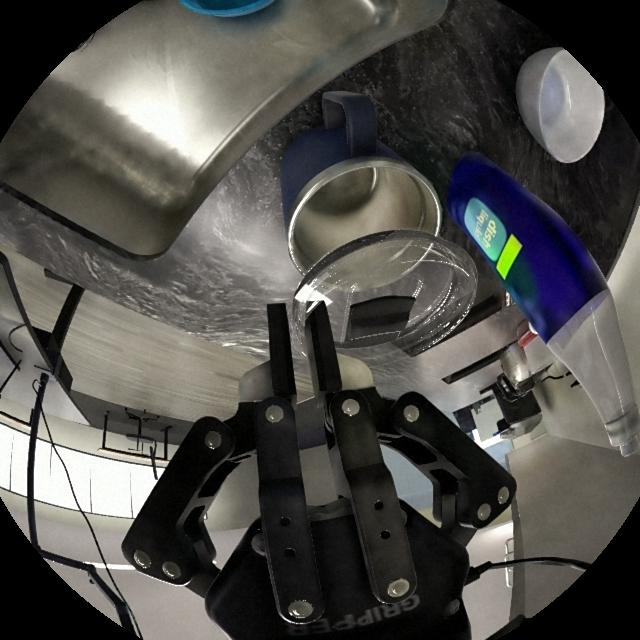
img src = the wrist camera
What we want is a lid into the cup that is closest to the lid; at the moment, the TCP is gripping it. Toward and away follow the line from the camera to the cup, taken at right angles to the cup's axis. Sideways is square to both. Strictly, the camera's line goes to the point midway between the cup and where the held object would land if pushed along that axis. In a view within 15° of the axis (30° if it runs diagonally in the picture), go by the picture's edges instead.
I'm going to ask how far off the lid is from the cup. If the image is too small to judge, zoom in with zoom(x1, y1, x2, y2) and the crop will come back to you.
zoom(180, 110, 520, 450)
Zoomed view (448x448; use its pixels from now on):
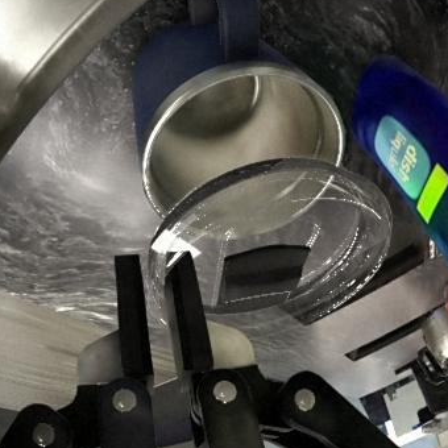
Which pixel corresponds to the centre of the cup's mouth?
[250, 169]
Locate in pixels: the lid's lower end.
[261, 244]
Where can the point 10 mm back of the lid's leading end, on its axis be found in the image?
[269, 266]
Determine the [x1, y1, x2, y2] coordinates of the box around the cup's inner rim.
[148, 76, 339, 236]
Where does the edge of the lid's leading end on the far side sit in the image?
[281, 289]
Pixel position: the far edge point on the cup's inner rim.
[274, 227]
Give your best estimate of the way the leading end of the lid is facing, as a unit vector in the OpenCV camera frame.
[-0.17, -0.82, 0.55]
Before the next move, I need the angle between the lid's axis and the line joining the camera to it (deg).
55 degrees
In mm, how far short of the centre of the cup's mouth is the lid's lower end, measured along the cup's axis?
34 mm
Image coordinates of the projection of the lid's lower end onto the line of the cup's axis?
[278, 228]
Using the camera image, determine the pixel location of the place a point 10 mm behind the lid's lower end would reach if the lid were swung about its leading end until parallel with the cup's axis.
[269, 266]
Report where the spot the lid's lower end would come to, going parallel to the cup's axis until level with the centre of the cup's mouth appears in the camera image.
[236, 184]
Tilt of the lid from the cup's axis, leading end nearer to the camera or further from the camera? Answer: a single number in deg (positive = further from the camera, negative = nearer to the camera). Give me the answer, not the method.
-1
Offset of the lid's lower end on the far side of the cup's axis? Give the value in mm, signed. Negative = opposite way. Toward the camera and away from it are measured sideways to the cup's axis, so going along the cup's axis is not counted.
+5
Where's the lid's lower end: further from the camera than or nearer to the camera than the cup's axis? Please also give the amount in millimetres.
further, 5 mm
